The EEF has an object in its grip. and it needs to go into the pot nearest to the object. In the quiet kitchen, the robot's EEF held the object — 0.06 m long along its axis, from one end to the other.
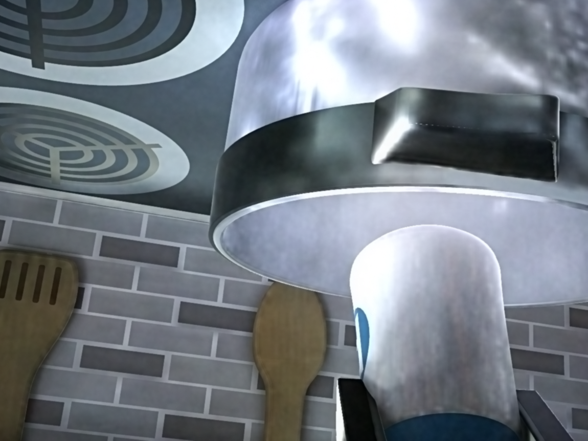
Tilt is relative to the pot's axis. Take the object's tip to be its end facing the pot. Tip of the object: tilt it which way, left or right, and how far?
7° to the right
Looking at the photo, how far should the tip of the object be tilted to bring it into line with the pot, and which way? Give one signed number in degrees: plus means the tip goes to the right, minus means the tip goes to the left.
7°
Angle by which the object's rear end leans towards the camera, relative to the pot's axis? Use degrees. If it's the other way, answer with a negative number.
26
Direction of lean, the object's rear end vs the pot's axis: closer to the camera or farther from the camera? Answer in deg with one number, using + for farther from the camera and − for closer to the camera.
-26
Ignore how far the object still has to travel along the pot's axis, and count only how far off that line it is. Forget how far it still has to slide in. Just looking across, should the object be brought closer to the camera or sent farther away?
farther away
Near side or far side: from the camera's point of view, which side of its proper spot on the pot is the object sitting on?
Near side
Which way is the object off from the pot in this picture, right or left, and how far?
Left, 2.3 mm
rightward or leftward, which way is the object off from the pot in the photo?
leftward
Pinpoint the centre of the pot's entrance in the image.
(431, 263)
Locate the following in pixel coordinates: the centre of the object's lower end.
(422, 267)
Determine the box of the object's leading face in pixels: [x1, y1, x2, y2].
[352, 220, 494, 309]
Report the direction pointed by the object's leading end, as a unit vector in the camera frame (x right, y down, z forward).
[0.05, -0.71, 0.71]
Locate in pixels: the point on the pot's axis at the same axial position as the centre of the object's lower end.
(430, 293)
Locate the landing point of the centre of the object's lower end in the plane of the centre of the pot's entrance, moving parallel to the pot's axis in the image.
(423, 233)
